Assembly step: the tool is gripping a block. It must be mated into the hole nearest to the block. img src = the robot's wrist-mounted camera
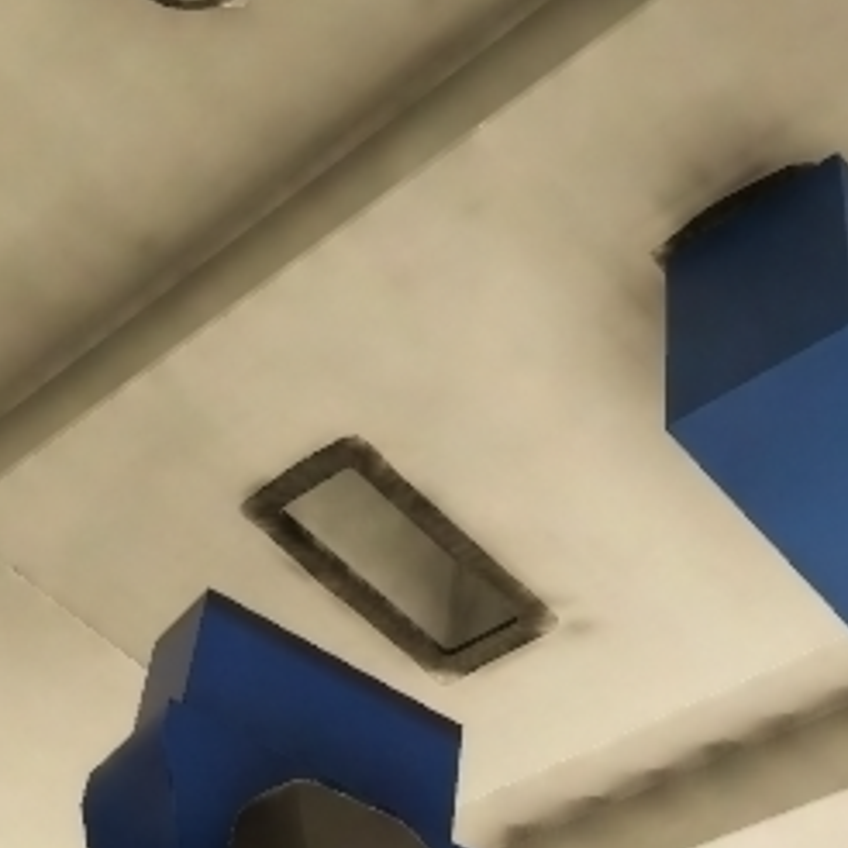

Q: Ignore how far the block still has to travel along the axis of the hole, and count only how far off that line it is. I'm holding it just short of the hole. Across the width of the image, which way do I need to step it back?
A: To the right.
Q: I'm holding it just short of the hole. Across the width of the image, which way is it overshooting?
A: To the left.
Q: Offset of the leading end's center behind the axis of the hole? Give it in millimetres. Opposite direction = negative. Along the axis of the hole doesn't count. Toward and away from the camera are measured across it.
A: -12.3
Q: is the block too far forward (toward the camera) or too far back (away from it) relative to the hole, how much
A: too far forward, 12.3 mm
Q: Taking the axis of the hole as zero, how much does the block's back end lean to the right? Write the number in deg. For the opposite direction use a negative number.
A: 0.1
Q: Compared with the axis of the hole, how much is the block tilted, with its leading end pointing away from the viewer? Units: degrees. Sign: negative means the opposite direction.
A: -1.1
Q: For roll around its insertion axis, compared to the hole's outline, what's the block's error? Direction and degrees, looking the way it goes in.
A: Counterclockwise 12.5°
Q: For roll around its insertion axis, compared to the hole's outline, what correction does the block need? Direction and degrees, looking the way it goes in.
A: Clockwise 12.5°
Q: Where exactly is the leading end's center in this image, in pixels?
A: (311, 684)
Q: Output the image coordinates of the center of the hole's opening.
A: (401, 567)
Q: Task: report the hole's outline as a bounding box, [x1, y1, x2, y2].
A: [274, 464, 522, 659]
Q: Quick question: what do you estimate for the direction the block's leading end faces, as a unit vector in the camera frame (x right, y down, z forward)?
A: [0.11, -0.79, 0.61]
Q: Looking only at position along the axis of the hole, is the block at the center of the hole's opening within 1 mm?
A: no
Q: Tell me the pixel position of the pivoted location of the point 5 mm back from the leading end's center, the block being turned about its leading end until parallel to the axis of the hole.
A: (300, 748)
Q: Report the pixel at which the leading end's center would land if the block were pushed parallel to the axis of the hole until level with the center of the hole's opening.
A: (355, 431)
